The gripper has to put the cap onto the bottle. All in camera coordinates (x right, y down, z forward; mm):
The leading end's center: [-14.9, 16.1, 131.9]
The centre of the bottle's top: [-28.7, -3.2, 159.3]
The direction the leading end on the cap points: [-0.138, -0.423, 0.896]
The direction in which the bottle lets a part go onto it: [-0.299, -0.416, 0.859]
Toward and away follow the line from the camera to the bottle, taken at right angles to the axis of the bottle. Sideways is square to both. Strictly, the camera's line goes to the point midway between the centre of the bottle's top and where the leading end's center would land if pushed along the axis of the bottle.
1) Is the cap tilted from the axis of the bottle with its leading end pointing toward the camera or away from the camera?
Away
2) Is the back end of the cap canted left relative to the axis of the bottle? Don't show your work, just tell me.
Yes
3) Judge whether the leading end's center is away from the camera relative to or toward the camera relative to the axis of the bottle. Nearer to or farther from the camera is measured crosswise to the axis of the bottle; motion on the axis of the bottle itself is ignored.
Away
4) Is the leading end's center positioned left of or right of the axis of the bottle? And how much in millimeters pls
2 mm right
